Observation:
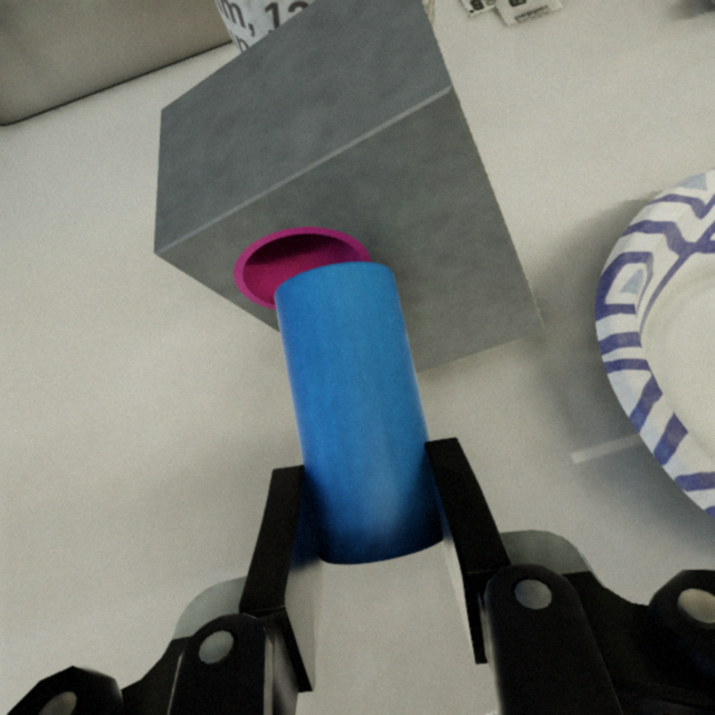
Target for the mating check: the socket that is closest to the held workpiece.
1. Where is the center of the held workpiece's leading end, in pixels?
[334, 284]
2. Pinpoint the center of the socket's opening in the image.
[304, 274]
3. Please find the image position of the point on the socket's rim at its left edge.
[244, 282]
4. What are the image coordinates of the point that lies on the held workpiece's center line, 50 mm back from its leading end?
[374, 494]
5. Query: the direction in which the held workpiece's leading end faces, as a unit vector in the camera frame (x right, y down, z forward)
[-0.19, -0.97, 0.17]
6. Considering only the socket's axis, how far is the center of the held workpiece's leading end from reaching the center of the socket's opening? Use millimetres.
6 mm
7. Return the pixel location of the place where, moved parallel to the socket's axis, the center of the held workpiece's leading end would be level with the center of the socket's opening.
[331, 265]
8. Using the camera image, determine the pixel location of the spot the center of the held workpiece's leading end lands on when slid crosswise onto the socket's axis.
[306, 293]
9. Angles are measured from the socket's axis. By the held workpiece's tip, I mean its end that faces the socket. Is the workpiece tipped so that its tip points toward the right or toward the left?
Its tip points toward the left.
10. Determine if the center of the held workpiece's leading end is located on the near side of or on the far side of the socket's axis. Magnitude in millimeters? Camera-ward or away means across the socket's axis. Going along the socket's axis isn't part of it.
near side, 2 mm
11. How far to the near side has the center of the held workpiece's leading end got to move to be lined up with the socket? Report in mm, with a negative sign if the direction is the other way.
-2
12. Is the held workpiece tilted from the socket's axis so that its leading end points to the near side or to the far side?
near side
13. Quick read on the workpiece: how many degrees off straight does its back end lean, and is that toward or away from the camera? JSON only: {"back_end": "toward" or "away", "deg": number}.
{"back_end": "away", "deg": 16}
